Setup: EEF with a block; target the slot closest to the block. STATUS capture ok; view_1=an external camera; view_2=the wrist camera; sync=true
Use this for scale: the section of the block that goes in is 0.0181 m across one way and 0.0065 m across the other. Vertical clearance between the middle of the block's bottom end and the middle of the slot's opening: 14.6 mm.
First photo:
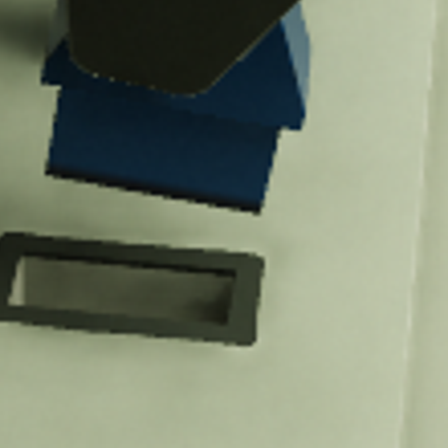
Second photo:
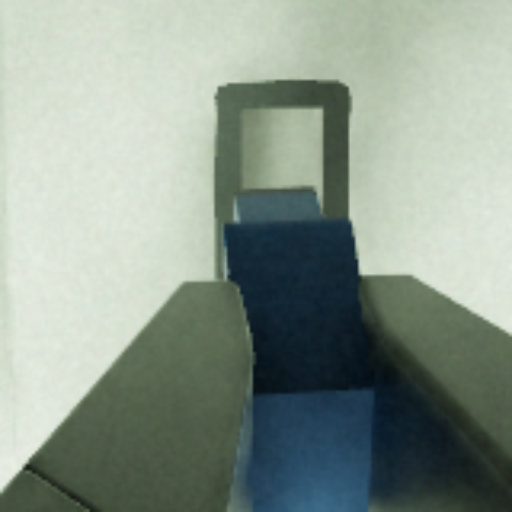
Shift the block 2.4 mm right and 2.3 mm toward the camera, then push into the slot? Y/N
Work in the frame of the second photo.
No. Swing the block's rear end 7.8° toward the camera, pivoting on its leading end. Then make that move, and slide it straight in.
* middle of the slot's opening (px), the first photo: (122, 287)
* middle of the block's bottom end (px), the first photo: (156, 171)
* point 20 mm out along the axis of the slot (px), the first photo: (125, 104)
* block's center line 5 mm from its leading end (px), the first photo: (166, 124)
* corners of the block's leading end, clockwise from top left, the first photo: (53, 128), (265, 167), (261, 215), (44, 175)
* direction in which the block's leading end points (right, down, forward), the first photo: [-0.20, 0.75, 0.63]
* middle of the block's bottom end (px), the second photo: (275, 291)
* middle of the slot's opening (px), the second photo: (282, 212)
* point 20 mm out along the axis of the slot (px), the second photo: (302, 276)
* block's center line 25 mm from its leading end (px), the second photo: (308, 449)
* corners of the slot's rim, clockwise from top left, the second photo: (240, 107), (324, 106), (321, 314), (240, 315)
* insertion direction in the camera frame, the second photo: [0.02, -0.19, 0.98]
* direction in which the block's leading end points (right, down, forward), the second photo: [0.00, -0.33, 0.95]
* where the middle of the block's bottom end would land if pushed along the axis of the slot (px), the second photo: (263, 244)
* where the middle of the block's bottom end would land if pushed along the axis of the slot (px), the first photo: (153, 302)
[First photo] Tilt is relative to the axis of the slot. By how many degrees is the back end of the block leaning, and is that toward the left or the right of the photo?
7.9°, toward the right.
